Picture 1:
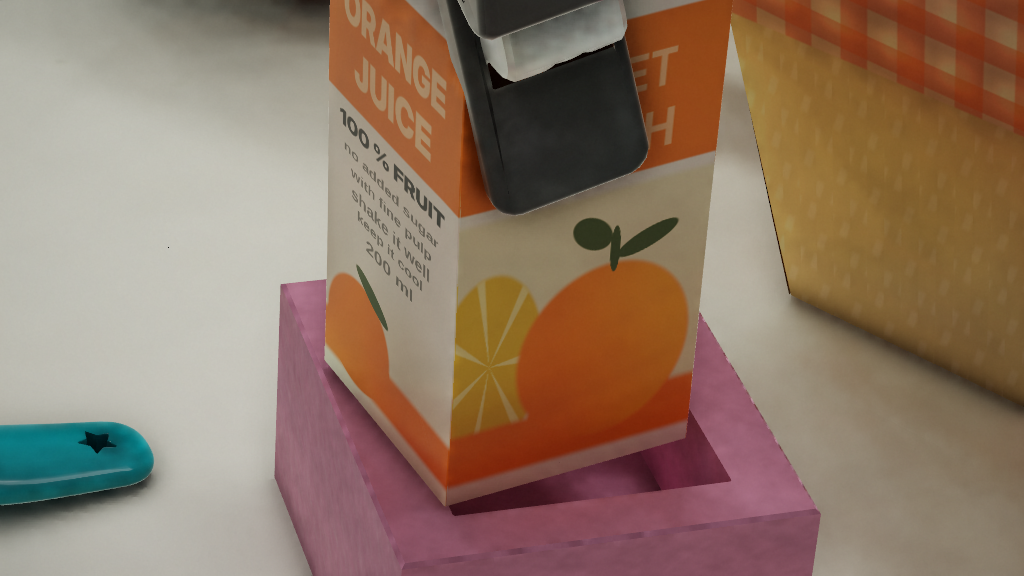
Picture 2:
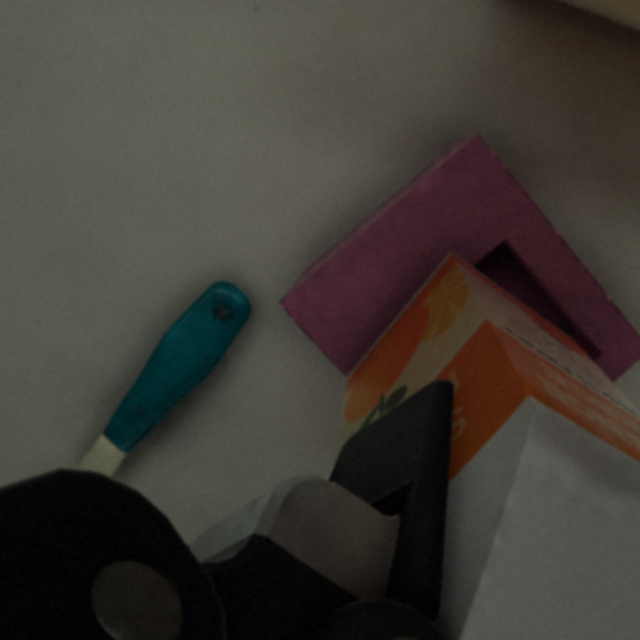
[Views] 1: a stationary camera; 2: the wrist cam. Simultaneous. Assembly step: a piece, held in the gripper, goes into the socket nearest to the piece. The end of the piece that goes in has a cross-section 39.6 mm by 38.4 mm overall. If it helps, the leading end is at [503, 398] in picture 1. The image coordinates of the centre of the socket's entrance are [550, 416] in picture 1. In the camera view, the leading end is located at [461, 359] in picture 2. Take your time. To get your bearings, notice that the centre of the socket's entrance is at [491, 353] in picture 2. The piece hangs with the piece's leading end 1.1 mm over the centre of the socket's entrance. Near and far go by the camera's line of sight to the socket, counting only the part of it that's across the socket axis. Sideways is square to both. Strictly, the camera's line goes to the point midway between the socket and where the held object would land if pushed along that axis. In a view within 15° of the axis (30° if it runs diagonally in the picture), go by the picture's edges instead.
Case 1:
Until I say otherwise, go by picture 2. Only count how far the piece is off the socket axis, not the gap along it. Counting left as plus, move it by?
-7.0 mm
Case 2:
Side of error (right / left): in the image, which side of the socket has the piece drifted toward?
Left
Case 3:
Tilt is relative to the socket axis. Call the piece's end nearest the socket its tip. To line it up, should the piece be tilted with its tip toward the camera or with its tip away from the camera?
Tilt it 1.6° with its tip away from the camera.
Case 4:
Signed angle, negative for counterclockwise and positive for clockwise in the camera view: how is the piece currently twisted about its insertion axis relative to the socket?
-12.0°
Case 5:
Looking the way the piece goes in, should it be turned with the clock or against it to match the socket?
With it
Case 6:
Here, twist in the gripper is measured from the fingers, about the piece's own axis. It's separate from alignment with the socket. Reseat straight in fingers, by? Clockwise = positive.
+8.5°
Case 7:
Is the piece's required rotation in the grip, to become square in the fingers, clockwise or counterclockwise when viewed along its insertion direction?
Clockwise
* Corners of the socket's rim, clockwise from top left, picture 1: [377, 354], [641, 324], [731, 481], [450, 517]
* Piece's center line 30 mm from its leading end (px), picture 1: [516, 227]
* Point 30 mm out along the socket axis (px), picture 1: [565, 242]
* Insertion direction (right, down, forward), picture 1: [-0.06, 0.83, 0.55]
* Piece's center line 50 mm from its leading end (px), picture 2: [504, 477]
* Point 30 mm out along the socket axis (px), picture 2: [518, 407]
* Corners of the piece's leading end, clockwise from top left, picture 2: [449, 247], [571, 338], [472, 454], [347, 375]
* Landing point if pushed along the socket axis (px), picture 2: [460, 357]
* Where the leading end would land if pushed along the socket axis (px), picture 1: [502, 404]
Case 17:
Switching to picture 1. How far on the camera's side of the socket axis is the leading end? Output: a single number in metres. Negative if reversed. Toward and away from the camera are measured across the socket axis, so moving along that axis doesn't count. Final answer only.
-0.0020
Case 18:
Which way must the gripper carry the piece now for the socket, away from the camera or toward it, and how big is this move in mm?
Toward the camera, 2.0 mm.
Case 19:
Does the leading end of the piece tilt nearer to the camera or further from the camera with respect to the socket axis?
Further
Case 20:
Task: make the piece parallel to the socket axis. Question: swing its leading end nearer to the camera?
Yes
